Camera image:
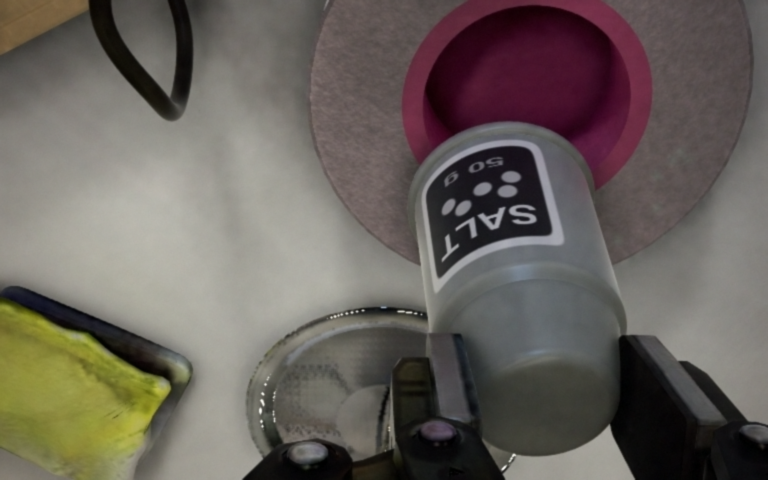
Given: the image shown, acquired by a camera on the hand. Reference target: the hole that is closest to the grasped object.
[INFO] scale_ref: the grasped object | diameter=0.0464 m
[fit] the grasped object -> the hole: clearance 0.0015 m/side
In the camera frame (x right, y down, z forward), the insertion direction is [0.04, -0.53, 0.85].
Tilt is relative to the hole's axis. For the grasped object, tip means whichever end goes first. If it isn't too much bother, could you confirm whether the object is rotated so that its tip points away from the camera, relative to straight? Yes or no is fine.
No

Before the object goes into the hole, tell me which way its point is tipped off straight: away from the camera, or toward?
Toward

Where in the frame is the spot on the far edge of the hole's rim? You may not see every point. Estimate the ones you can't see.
[541, 195]

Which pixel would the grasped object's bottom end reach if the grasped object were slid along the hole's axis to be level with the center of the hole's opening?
[498, 193]

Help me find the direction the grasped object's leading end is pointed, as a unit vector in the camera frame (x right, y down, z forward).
[-0.01, -0.59, 0.81]

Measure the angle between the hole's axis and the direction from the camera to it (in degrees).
24.2°

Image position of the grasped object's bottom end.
[499, 199]

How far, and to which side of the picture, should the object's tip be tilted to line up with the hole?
1.7° to the right

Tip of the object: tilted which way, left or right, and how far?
1.7° to the left

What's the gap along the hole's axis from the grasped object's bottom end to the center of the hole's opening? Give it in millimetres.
3.5 mm

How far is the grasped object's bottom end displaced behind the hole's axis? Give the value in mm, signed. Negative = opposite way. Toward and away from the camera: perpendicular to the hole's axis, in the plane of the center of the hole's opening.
21.7

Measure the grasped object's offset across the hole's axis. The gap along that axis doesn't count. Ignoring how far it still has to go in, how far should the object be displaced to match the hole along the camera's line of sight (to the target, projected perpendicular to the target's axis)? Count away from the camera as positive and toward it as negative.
-21.7 mm

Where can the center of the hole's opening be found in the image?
[525, 107]

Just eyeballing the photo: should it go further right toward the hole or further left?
It should go further right.

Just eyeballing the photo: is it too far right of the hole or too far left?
It's too far left.
